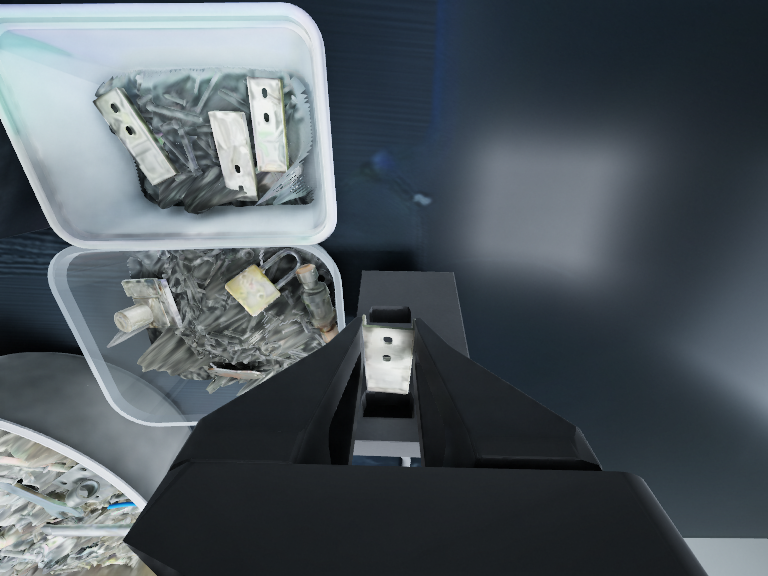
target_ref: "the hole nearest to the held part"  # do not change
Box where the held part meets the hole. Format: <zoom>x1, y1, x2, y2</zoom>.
<zoom>290, 280, 480, 470</zoom>
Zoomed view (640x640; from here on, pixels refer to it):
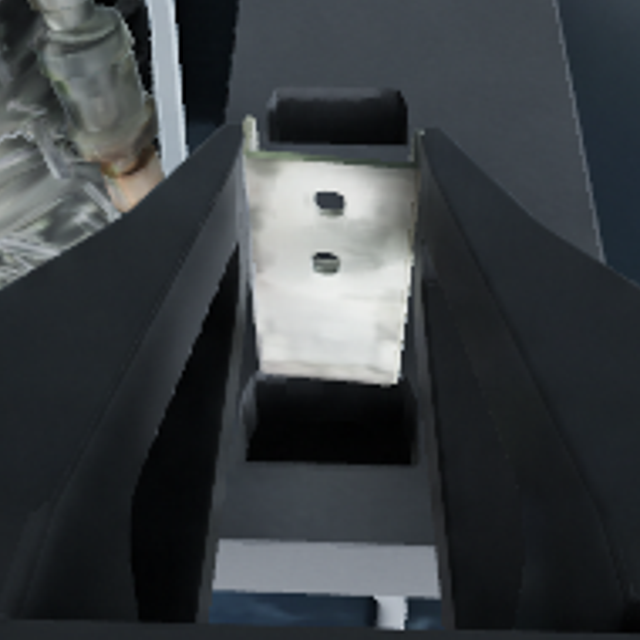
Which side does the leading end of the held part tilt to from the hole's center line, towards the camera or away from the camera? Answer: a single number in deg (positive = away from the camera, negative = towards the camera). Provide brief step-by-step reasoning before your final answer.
Leading end at (330, 355)
50 mm back along its center line: (332, 160)
If it were straight, that would be at (331, 151)
The difference has a component of 8.9 px towards the camera
At about 6.87 px/mm, that's 8.9 / 6.87 = 1.3 mm
Its back end leans asin(1.3 / 50) = 1° that way, so its leading end points away from the camera
=> 1
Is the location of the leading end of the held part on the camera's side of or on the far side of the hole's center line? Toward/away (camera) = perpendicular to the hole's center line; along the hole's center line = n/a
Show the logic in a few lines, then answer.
Leading end at (330, 355), hole at (328, 416)
Gap along the axis ≈ 2.8 mm
Pushed straight in, it lands at (330, 363)
Its miss has a component of 52.8 px away from the camera
Scale that way ≈ 6.37 px/mm
Offset = 52.8 / 6.37 = 8.3 mm
=> far side
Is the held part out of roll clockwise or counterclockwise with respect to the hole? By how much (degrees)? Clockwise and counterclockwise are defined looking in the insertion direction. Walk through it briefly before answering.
Across its leading end, its midline runs from (263, 348) to (398, 361)
Matched to the hole, that would run from (262, 353) to (398, 357)
So it's rolled about 4° clockwise
=> 4 degrees clockwise
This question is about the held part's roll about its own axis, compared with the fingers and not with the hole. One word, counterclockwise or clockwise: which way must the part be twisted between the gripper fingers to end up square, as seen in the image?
counterclockwise
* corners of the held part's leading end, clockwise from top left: (266, 325), (399, 337), (397, 386), (259, 373)
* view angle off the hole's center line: 24 degrees
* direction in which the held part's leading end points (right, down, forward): [0.00, 0.68, 0.73]
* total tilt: 1 degree
